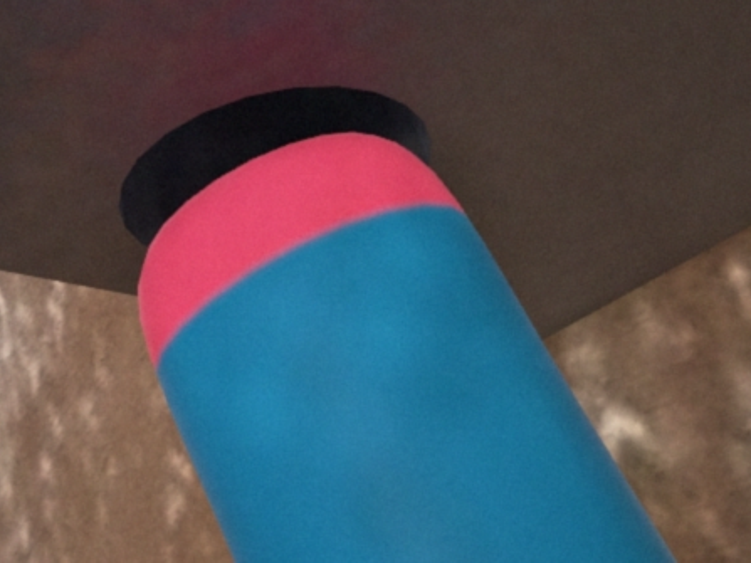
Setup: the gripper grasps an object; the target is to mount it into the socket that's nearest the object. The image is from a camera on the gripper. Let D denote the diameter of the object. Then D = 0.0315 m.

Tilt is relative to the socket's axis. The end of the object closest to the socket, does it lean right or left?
It leans left.
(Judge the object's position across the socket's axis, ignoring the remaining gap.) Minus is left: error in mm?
-1.4 mm
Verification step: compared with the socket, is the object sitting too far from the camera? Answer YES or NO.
NO
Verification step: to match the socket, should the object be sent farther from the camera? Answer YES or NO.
YES
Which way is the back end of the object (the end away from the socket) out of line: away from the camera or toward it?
Away from the camera
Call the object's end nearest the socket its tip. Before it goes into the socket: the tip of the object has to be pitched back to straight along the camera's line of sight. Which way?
Away from the lens
